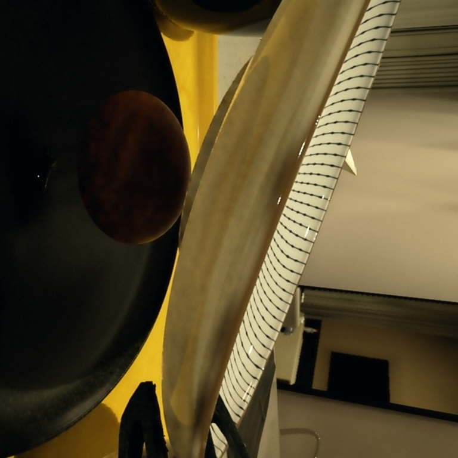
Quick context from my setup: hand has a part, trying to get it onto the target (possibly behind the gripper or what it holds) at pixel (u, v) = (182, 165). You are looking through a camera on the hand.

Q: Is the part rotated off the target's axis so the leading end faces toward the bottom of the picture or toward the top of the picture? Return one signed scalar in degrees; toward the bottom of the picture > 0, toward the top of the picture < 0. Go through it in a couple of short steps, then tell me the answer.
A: Leading end at [237, 169]
30 mm back along its center line: [316, 197]
If it were straight, that would be at [321, 172]
The difference has a component of 25.2 px toward the bottom of the picture
At about 2.93 px/mm, that's 25.2 / 2.93 = 8.6 mm
Its back end leans asin(8.6 / 30) = 17° that way, so its leading end points toward the top of the picture
Answer: -17
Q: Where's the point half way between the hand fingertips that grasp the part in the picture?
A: [173, 393]
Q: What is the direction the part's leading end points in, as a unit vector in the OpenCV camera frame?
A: [-0.91, -0.35, 0.24]
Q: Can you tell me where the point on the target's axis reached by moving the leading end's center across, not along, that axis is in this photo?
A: [235, 166]
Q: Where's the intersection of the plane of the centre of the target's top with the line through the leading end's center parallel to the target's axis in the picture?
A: [184, 168]
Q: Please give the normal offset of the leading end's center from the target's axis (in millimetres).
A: 2.1 mm
